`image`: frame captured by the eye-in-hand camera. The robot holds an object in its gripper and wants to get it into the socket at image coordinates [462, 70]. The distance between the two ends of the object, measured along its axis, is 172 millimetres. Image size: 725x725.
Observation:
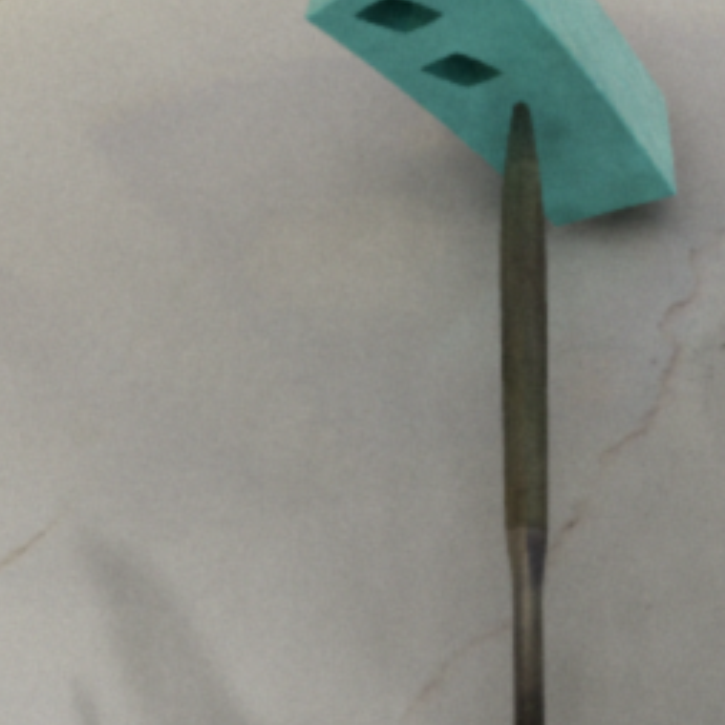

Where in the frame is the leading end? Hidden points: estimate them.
(520, 104)
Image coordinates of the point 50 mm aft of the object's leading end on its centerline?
(522, 308)
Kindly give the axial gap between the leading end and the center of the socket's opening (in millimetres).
2.7 mm
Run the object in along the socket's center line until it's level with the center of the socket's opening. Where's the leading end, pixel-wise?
(521, 94)
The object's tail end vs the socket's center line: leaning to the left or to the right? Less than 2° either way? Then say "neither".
neither
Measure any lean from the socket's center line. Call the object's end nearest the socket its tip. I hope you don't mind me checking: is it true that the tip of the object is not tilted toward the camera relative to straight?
Yes
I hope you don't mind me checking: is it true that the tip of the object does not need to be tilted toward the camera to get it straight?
No
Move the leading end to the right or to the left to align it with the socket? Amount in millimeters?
Left, 10.3 mm
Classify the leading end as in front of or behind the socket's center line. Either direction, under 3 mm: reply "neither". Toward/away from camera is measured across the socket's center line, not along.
Behind
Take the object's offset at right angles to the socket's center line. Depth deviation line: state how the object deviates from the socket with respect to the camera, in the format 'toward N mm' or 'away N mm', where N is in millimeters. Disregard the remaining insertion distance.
away 6.2 mm
